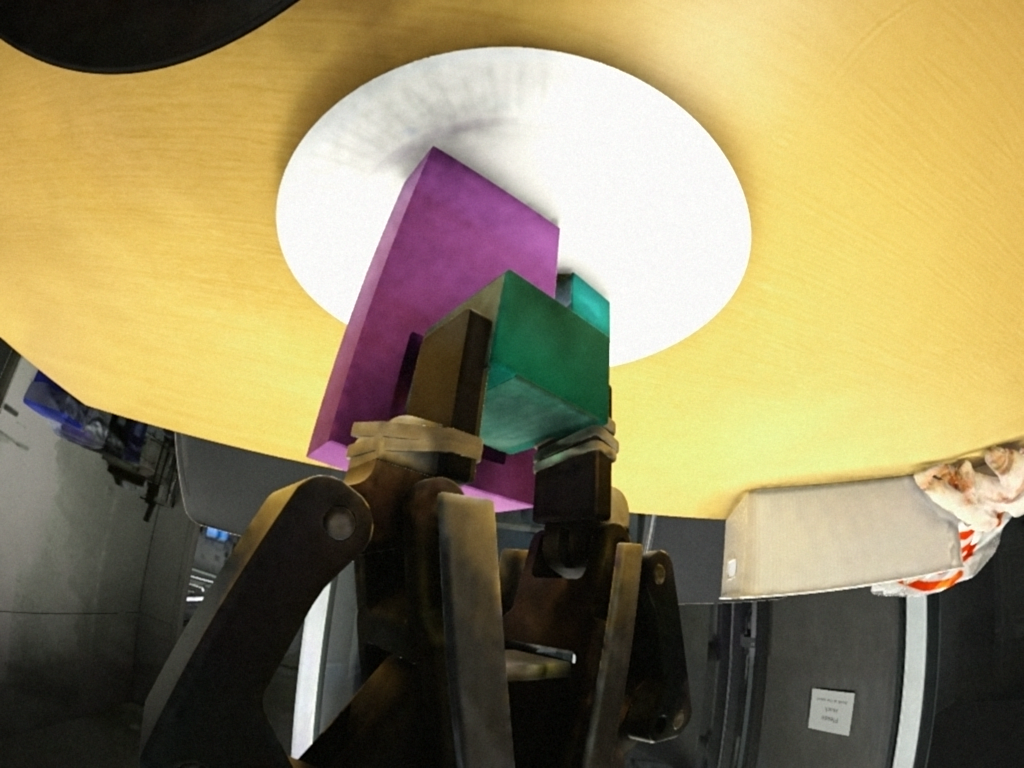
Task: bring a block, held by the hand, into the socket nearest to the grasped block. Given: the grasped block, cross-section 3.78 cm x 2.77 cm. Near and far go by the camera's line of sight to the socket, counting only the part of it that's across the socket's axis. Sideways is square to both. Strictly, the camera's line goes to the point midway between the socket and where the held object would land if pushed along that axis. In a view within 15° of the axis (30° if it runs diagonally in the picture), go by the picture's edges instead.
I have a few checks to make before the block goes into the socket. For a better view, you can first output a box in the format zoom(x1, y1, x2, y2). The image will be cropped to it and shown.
zoom(330, 250, 620, 540)
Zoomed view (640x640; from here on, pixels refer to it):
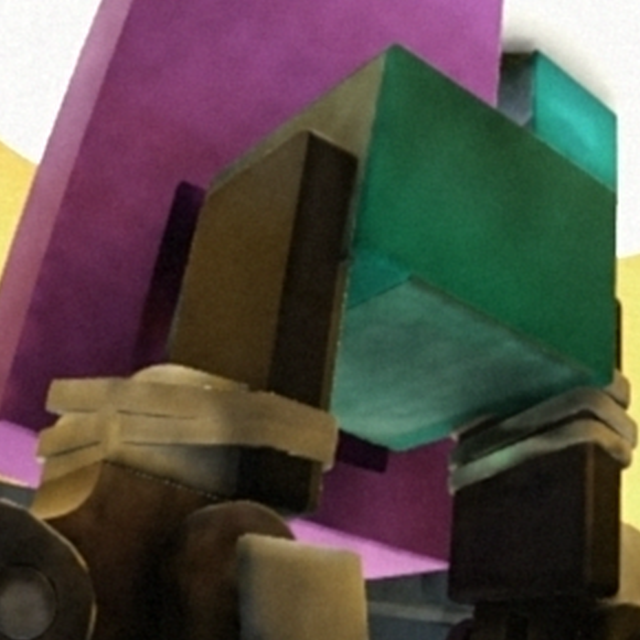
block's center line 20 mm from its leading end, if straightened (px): (393, 274)

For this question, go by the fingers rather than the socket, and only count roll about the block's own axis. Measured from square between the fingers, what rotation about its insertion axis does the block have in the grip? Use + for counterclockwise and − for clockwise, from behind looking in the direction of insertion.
-3°

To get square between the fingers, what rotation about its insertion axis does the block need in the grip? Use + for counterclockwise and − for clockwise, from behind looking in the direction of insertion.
3°
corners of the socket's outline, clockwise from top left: (177, 176), (411, 287), (385, 481), (122, 387)
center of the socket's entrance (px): (282, 332)
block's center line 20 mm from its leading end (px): (398, 272)
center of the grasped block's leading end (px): (303, 320)

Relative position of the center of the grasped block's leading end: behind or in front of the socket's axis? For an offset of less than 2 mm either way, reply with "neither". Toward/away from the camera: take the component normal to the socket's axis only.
neither
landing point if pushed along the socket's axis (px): (279, 332)
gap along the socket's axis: 6.2 mm

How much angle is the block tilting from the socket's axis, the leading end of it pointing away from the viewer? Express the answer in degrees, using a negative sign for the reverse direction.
-3
